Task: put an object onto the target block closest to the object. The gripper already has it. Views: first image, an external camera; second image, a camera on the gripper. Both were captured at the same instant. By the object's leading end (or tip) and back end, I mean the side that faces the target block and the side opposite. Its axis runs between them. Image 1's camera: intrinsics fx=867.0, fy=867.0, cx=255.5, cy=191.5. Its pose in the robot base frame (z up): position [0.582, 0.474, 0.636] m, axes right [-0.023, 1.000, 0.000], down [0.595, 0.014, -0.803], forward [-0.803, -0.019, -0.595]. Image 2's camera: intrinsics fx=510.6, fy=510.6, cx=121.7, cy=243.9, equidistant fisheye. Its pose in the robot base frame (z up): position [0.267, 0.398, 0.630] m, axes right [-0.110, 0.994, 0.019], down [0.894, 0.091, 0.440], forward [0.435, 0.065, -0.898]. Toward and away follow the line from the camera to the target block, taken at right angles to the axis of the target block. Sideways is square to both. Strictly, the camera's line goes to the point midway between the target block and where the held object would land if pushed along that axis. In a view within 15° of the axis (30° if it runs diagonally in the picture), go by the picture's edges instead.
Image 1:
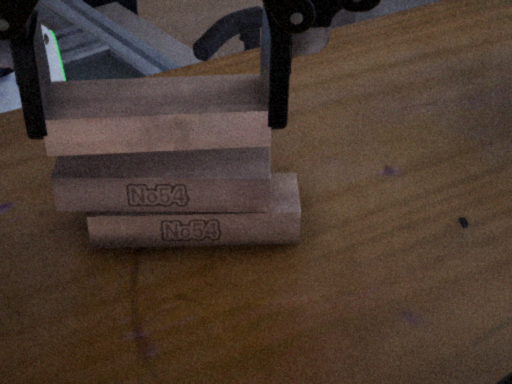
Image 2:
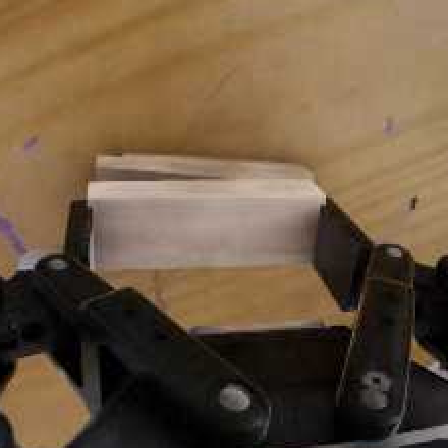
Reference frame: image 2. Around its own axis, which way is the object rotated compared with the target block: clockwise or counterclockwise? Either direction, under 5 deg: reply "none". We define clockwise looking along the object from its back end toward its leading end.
counterclockwise
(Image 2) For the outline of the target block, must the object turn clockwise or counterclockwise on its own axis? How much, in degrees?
clockwise, 6 deg
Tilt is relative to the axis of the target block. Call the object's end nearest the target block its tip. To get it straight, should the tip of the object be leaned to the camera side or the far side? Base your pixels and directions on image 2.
Lean it 2° to the far side.
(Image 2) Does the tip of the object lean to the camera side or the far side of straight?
It leans to the camera side, by 2°.
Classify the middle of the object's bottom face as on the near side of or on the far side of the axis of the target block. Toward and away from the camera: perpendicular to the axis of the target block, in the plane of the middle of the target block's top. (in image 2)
near side
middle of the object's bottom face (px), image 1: [159, 131]
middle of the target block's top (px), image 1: [163, 158]
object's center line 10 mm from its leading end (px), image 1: [157, 106]
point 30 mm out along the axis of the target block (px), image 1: [157, 83]
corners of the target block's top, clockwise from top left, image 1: [63, 138], [271, 139], [271, 179], [48, 178]
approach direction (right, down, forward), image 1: [0.00, 0.80, 0.60]
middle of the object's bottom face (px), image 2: [201, 214]
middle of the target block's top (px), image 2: [198, 208]
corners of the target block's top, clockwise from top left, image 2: [95, 164], [304, 186], [289, 248], [89, 231]
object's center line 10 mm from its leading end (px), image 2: [207, 227]
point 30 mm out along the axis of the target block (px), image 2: [214, 245]
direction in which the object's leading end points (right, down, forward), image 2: [-0.03, -0.46, 0.89]
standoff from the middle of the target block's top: 10.0 mm
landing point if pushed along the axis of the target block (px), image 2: [197, 203]
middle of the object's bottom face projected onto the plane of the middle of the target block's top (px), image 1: [161, 155]
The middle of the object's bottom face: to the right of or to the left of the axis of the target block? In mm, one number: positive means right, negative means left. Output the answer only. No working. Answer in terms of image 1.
-0.6
